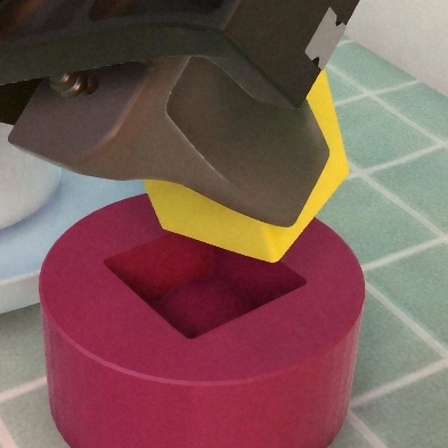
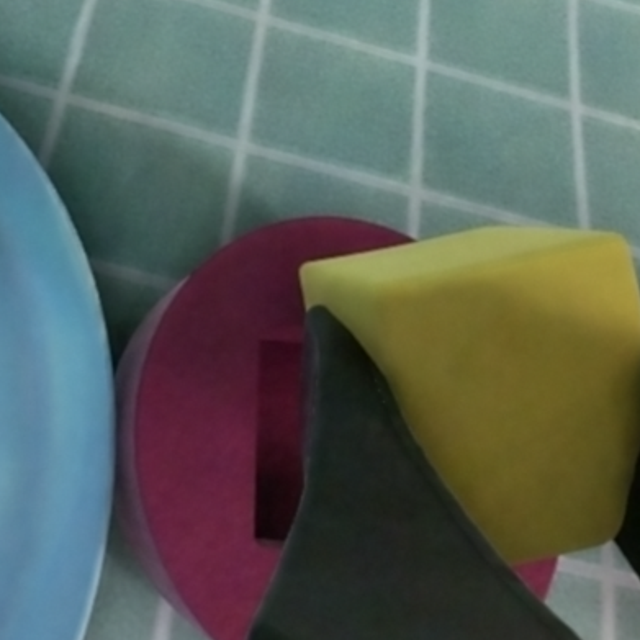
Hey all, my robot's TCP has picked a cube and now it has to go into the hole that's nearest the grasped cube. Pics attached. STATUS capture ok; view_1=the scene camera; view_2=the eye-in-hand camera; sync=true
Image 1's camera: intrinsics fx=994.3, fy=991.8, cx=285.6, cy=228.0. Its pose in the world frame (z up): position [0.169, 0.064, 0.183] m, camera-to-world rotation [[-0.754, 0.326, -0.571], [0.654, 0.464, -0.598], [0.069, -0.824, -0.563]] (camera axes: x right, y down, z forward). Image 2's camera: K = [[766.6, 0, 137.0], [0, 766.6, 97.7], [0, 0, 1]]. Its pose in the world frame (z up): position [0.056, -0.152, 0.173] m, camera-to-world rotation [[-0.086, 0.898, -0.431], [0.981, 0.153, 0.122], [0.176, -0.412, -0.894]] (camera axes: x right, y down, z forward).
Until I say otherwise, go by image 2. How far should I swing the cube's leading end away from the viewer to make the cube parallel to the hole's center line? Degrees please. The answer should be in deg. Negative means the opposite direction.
-8
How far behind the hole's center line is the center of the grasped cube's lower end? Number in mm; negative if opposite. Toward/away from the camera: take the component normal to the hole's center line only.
5.3
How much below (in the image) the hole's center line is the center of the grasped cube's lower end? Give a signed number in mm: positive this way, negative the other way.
-11.9
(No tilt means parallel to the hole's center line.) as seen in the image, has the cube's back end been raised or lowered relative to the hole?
it's been lowered.
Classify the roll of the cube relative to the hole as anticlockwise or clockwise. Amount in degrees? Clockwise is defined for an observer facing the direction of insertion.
anticlockwise, 16 deg
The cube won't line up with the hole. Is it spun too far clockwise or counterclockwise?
It's spun 16° too far counterclockwise.
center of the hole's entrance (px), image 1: (204, 272)
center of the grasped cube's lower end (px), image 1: (255, 199)
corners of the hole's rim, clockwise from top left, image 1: (99, 261), (217, 214), (309, 282), (188, 341)
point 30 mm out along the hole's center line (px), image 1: (207, 167)
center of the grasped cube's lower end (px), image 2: (418, 349)
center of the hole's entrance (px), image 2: (357, 435)
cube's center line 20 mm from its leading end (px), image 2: (482, 375)
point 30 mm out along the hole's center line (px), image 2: (450, 432)
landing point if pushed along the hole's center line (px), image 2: (368, 361)
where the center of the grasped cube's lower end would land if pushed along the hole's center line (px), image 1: (251, 259)
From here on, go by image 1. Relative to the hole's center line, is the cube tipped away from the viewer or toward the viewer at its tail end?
toward
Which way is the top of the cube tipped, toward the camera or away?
toward
